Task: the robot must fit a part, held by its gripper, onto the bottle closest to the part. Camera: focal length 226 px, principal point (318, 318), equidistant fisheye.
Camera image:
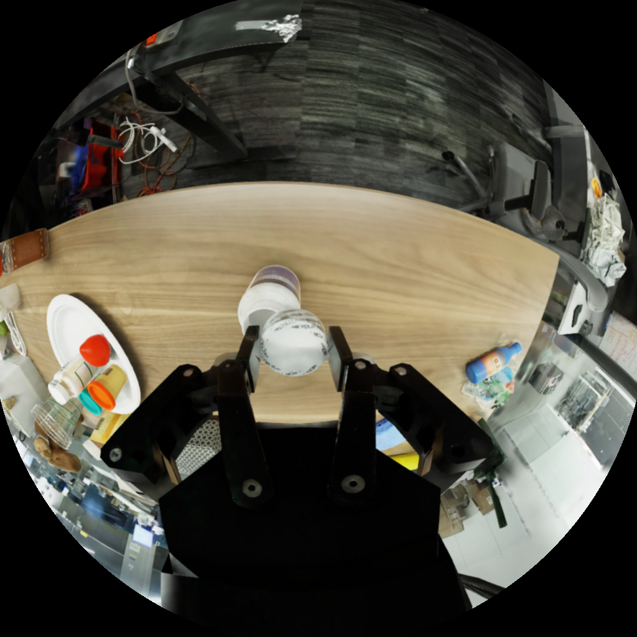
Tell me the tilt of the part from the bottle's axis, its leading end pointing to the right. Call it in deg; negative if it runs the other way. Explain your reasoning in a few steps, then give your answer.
Leading end at (293, 335)
10 mm back along its center line: (294, 344)
If it were straight, that would be at (293, 344)
The difference has a component of 0.2 px to the right
At about 1.69 px/mm, that's 0.2 / 1.69 = 0.1 mm
Its rear end leans asin(0.1 / 10) = 1° that way, so its leading end points to the left
=> -1
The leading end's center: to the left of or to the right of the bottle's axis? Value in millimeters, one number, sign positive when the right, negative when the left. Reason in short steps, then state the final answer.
Leading end at (293, 335), bottle at (265, 329)
Gap along the axis ≈ 2.9 mm
Pushed straight on, it lands at (293, 333)
Its miss has a component of 28.7 px to the right
Scale that way ≈ 1.57 px/mm
Offset = 28.7 / 1.57 = 18.3 mm
=> +18.3
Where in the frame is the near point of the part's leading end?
(298, 307)
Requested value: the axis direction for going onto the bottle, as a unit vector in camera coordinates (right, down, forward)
[-0.09, -0.45, 0.89]
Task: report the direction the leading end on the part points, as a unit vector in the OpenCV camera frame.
[-0.10, -0.45, 0.89]
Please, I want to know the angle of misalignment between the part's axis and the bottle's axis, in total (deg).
1°
